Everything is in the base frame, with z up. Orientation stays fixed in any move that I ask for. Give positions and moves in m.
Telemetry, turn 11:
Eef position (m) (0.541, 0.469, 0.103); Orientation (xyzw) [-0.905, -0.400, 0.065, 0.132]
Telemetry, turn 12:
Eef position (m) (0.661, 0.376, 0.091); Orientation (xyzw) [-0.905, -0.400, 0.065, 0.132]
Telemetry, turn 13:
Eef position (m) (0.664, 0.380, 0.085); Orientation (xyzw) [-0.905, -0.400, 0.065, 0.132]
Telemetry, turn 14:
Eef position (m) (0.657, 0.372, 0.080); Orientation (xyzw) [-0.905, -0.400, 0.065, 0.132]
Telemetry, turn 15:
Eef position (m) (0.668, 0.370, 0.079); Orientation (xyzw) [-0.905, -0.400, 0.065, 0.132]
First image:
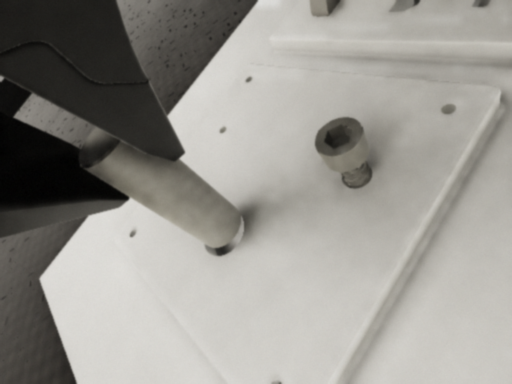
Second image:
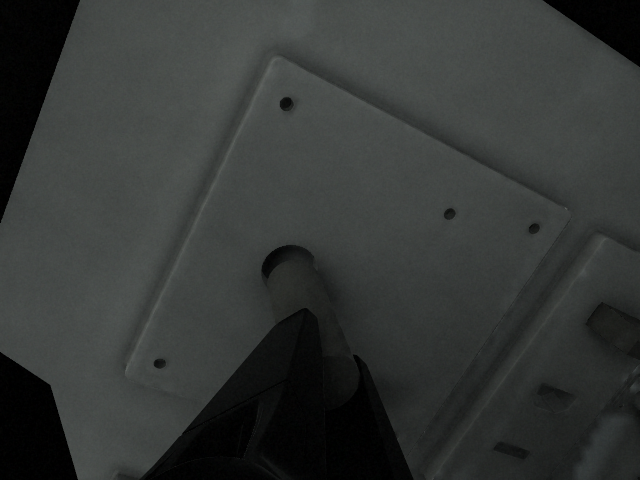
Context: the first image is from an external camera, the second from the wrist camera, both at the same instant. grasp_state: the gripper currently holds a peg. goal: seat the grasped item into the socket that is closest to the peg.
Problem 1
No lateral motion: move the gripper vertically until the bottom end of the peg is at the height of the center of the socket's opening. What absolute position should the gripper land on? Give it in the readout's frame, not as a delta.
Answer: (0.668, 0.370, 0.075)
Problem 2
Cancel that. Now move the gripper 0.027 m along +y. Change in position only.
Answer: (0.000, 0.027, 0.000)
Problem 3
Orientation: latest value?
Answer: [-0.905, -0.400, 0.065, 0.132]
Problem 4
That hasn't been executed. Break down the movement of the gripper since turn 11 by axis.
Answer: (0.127, -0.099, -0.024)
